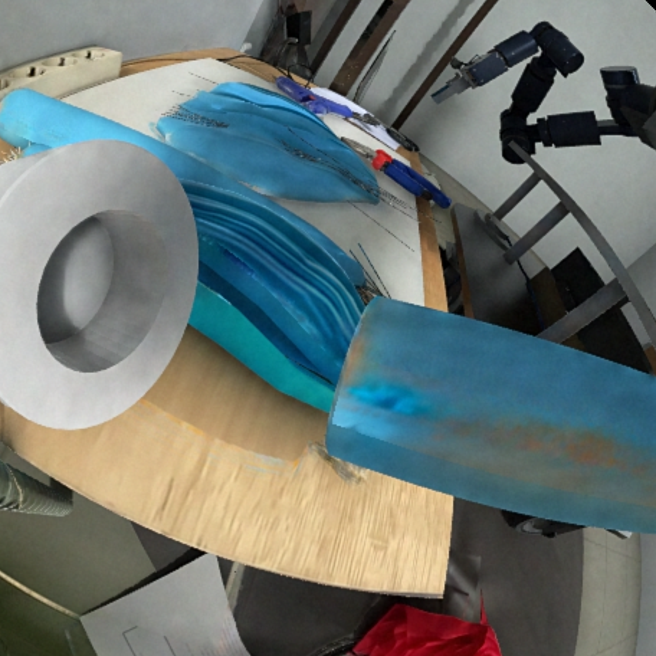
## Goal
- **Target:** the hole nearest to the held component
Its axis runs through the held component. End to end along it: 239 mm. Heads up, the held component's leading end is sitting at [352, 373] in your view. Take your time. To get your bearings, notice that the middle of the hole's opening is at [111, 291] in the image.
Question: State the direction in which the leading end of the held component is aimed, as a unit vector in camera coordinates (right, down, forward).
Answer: [-0.91, -0.25, 0.33]
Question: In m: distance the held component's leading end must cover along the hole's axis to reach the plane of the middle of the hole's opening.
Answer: 0.0551 m
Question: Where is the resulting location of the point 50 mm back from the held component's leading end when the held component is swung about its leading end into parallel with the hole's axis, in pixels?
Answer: [552, 431]
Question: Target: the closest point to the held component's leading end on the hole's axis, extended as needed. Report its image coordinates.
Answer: [340, 362]
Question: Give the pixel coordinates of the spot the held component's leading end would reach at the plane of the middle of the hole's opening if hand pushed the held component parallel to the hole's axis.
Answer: [162, 314]
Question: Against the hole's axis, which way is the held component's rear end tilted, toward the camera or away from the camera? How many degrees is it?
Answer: toward, 1 degree
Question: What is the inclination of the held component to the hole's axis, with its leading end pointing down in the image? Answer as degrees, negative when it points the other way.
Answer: +1
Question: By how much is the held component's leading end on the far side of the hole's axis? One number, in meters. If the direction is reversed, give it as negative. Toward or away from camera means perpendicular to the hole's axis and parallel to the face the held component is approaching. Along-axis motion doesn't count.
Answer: +0.0213
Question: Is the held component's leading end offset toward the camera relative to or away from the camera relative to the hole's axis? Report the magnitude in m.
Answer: away, 0.0213 m
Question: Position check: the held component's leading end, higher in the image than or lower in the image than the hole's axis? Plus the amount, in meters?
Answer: lower, 0.0014 m
